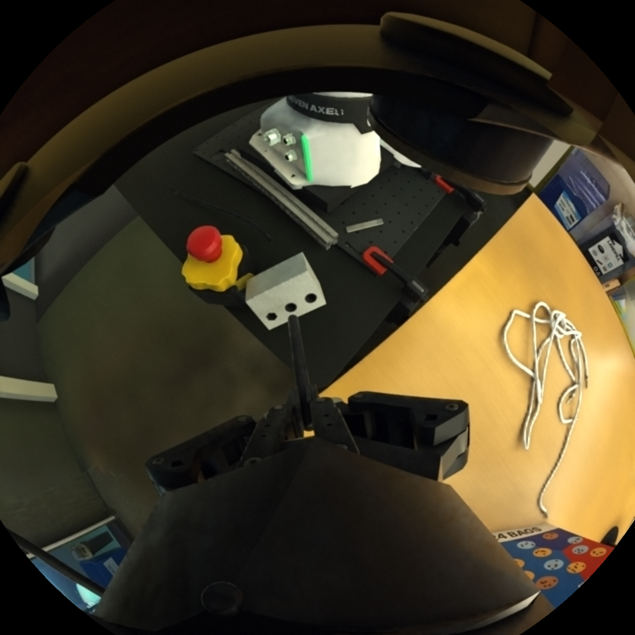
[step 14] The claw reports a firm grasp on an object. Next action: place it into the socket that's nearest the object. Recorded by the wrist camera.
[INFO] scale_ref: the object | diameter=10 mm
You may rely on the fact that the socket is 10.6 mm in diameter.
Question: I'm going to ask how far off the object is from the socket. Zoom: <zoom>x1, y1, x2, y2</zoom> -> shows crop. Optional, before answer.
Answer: <zoom>240, 270, 340, 370</zoom>
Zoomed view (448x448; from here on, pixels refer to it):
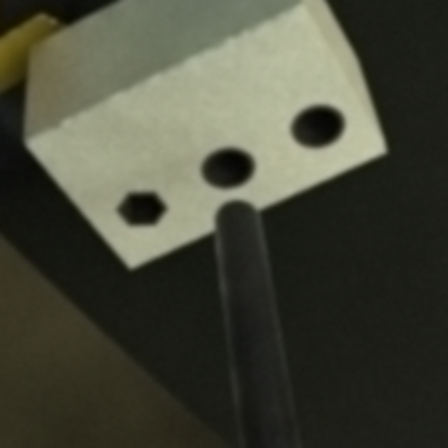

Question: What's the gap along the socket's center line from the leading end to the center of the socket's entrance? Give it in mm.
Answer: 19.9 mm

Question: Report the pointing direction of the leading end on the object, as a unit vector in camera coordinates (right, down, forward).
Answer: [-0.16, -0.57, 0.81]

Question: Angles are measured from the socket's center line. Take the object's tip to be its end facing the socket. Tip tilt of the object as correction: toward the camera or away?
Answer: As correction, the tip should be tilted 7° toward the camera.

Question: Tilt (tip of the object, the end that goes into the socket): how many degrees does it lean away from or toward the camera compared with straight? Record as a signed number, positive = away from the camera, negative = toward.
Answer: 7°

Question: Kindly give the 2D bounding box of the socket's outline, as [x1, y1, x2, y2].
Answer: [205, 150, 251, 186]

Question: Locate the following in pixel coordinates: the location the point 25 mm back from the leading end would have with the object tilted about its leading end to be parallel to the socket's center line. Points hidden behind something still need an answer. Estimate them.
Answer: (249, 294)

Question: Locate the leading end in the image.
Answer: (235, 212)

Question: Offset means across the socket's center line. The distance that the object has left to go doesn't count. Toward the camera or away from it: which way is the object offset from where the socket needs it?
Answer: Toward

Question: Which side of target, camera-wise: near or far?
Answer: Near.

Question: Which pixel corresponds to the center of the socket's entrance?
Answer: (228, 168)

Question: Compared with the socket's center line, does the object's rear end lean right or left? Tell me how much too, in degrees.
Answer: 1° left

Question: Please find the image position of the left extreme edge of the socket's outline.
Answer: (205, 172)

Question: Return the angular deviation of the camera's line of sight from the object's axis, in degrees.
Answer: 35

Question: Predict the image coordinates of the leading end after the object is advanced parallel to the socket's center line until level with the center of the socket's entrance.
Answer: (227, 156)
